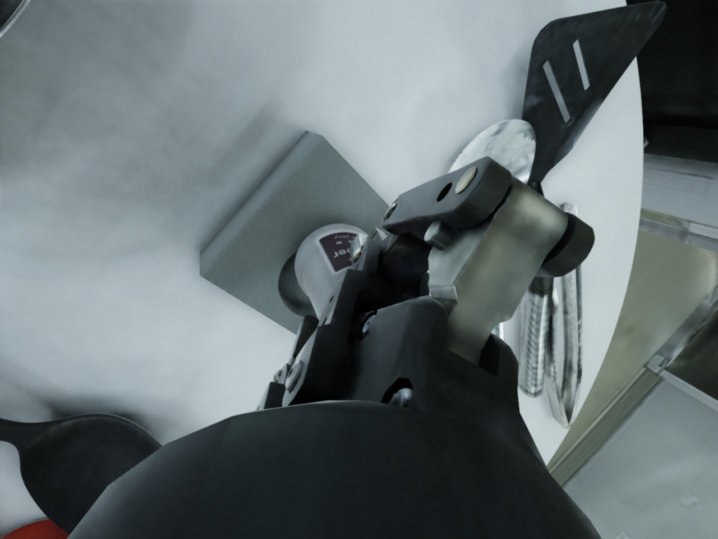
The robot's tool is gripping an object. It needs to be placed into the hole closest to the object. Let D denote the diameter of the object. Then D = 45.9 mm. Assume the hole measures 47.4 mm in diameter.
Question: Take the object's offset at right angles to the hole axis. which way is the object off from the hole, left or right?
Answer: right

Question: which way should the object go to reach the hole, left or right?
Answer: left

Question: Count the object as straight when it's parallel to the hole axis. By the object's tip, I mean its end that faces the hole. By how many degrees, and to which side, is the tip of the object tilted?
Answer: 6° to the right

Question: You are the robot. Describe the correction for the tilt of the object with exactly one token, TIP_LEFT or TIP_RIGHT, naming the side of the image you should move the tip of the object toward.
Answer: TIP_LEFT

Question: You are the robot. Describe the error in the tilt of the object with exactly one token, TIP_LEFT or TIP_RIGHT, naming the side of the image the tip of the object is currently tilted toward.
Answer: TIP_RIGHT

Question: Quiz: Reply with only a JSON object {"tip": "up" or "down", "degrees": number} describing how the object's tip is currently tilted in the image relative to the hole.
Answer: {"tip": "up", "degrees": 3}

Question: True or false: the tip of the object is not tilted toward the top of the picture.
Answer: False

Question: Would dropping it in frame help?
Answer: Yes

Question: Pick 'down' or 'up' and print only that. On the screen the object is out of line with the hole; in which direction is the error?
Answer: up

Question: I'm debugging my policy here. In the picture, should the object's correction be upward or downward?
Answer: Downward
